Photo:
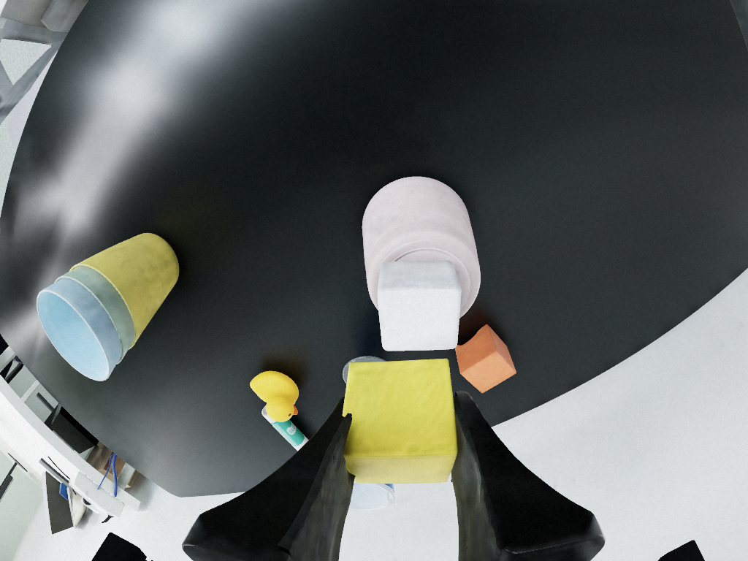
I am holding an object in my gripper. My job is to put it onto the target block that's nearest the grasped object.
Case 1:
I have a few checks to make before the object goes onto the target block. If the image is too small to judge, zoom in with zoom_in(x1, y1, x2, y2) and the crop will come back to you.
zoom_in(280, 220, 540, 480)
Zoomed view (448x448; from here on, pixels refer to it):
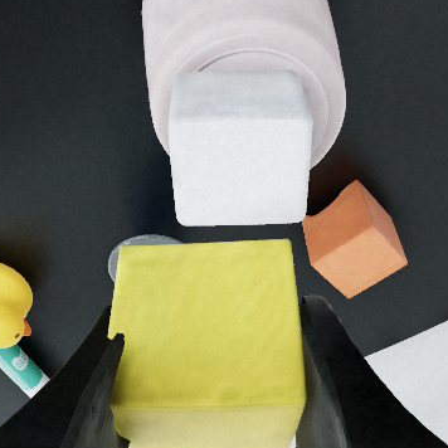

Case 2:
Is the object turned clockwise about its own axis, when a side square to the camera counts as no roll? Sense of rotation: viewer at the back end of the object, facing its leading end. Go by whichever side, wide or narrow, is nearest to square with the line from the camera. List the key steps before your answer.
Across its leading end, its midline runs from (131, 287) to (286, 282)
Square to the camera, that would run from (130, 285) to (286, 285)
So it's rolled about 3° counterclockwise
Final answer: No

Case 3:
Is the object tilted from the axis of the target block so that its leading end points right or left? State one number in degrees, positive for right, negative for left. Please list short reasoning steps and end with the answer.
Leading end at (208, 286)
30 mm back along its center line: (206, 415)
If it were straight, that would be at (207, 402)
The difference has a component of 2.2 px left
At about 5.35 px/mm, that's 2.2 / 5.35 = 0.4 mm
Its back end leans asin(0.4 / 30) = 1° that way, so its leading end points right
Final answer: 1

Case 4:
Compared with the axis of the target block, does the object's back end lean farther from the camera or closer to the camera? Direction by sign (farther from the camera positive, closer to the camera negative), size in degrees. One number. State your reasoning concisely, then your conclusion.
Leading end at (208, 286)
30 mm back along its center line: (206, 415)
If it were straight, that would be at (207, 402)
The difference has a component of 15.1 px farther from the camera
At about 2.58 px/mm, that's 15.1 / 2.58 = 5.9 mm
Its back end leans asin(5.9 / 30) = 11° that way, so its leading end points closer to the camera
Final answer: 11

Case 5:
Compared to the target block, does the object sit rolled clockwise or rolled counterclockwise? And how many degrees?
Counterclockwise, 1°

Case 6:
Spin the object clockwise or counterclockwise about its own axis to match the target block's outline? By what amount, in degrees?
Clockwise, 1°

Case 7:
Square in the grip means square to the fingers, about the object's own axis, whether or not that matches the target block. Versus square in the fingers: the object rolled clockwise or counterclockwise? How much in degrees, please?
Counterclockwise, 1°

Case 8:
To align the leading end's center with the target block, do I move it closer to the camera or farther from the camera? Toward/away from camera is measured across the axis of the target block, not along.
Closer

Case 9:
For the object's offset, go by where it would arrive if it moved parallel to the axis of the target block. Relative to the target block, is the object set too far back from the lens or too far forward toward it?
Too far back from the lens, 11.5 mm.

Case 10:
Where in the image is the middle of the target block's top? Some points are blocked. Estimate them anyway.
(241, 178)

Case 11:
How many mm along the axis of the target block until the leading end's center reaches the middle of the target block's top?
23.8 mm
